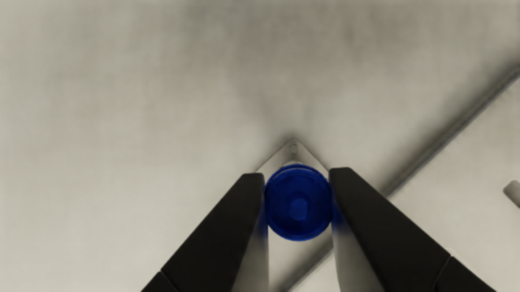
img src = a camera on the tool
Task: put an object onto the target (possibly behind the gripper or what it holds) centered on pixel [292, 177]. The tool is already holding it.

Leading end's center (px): (297, 197)
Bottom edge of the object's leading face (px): (297, 232)
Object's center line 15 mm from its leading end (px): (298, 205)
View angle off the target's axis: 3°

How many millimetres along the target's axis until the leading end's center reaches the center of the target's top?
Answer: Unclear from nearly end-on: probably 11 to 25 mm. A look from the side would settle it.
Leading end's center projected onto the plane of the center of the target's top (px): (296, 199)
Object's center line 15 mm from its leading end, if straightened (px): (298, 196)

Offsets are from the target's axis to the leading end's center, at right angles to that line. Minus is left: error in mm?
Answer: 1 mm

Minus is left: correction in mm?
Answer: -1 mm

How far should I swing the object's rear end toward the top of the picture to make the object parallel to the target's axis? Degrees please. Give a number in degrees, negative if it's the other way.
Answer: 6

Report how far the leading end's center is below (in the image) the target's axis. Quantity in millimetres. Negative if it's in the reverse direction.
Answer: 5
